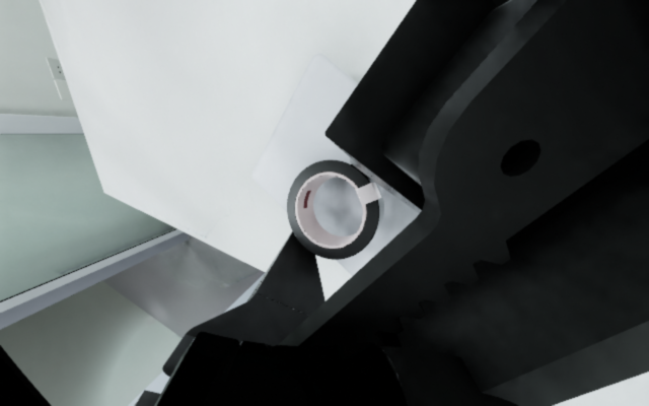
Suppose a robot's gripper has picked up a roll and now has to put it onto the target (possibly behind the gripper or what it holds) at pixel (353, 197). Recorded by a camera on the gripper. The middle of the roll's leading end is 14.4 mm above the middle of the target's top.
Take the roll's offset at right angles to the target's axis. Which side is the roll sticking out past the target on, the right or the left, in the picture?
left
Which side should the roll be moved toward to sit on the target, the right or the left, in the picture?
right
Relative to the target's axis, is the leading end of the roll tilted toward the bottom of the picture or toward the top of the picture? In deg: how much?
13° down
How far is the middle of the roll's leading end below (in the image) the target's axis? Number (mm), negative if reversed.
2.4
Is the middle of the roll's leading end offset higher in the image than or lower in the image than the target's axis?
lower
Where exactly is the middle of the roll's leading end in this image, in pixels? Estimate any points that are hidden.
[340, 206]
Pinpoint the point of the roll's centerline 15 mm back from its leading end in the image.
[331, 209]
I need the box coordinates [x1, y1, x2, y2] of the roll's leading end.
[303, 163, 384, 248]
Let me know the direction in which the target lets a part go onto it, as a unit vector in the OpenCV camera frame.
[0.39, -0.32, 0.86]
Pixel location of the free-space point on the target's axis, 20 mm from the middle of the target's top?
[344, 207]
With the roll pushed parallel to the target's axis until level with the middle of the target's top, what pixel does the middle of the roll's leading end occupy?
[346, 199]
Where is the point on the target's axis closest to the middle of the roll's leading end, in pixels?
[347, 204]
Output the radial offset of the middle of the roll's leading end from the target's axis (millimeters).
5.1
